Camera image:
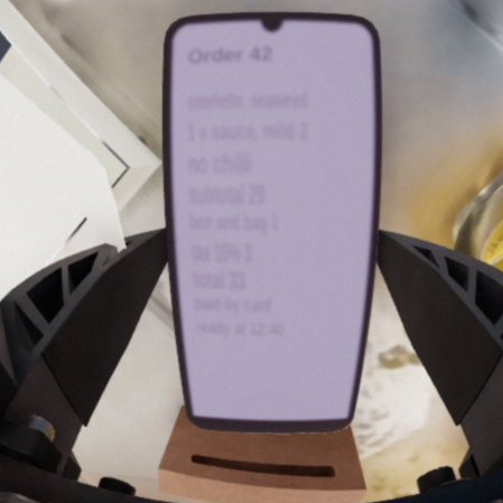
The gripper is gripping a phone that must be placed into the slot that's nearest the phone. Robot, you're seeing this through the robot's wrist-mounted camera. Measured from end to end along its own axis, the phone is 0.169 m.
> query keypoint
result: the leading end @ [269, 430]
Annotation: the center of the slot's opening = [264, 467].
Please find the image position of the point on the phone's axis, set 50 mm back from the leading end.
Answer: [270, 342]
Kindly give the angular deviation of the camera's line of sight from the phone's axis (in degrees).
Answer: 43 deg
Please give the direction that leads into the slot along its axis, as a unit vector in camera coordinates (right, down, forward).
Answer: [-0.14, 0.98, 0.13]
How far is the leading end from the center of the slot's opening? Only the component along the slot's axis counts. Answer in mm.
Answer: 35.8 mm
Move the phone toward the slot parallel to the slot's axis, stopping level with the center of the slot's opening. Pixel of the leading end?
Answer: [258, 474]
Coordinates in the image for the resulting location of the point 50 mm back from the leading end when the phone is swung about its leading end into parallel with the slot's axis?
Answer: [289, 341]
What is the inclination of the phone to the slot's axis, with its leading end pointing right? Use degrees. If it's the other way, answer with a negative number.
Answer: 8
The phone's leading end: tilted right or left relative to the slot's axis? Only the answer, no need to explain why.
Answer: right
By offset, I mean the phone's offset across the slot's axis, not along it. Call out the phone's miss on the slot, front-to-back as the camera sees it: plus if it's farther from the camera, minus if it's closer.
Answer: -5.8 mm
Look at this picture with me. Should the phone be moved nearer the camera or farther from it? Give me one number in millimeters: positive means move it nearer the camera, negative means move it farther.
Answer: -5.8 mm
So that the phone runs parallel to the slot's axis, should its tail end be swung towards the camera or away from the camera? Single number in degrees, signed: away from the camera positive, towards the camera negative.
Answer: 3
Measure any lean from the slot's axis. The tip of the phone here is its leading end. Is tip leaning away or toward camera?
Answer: away
